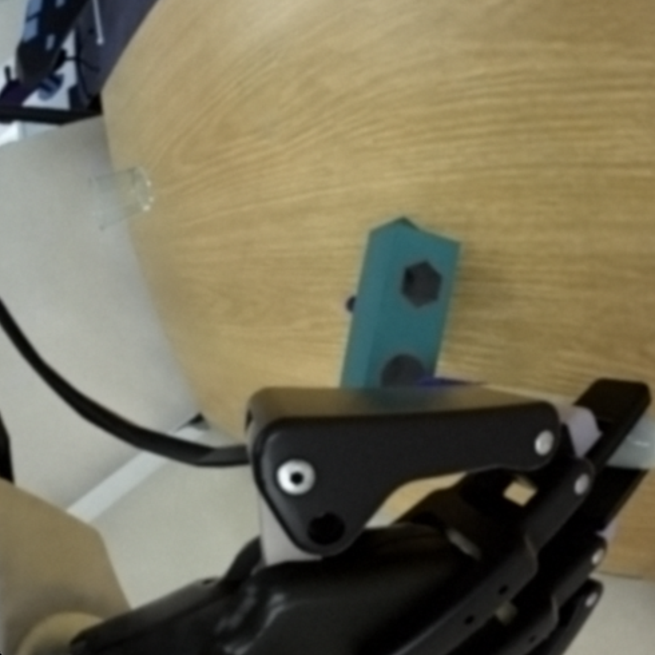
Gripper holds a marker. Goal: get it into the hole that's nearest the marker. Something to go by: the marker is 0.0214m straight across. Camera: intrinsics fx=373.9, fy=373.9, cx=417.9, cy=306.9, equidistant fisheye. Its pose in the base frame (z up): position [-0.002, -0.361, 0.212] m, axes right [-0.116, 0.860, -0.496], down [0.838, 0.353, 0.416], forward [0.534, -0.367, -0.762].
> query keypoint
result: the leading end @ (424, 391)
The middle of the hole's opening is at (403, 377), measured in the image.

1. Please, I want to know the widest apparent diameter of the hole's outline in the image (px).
48 px
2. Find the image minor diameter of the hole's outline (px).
42 px
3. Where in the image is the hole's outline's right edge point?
(424, 374)
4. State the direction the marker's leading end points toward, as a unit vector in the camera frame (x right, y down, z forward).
[-0.54, 0.04, 0.84]
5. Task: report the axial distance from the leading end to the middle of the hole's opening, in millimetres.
1.7 mm
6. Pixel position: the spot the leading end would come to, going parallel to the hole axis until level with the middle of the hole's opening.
(423, 390)
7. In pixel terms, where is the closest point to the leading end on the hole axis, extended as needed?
(404, 378)
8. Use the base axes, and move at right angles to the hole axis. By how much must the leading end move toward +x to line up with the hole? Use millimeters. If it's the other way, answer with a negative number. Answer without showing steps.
-8.7
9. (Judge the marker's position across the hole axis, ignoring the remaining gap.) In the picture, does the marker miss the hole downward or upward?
It misses downward in the picture.
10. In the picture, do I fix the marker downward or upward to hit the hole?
Fix it upward in the picture.
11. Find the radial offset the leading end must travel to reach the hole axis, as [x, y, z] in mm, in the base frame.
[-8.7, -9.8, 6.3]
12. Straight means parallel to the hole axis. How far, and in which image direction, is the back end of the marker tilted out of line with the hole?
7° to the right
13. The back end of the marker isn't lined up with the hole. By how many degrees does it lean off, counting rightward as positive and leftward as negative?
+7°
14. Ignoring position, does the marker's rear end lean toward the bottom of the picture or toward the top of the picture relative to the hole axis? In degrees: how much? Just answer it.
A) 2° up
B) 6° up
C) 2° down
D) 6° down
B
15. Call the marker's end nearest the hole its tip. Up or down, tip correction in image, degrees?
Up 6°
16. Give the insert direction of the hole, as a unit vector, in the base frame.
[0.46, -0.73, -0.50]
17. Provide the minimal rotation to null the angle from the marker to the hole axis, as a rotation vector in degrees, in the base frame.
[7, 6, -3]
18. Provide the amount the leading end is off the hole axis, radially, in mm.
14.6 mm
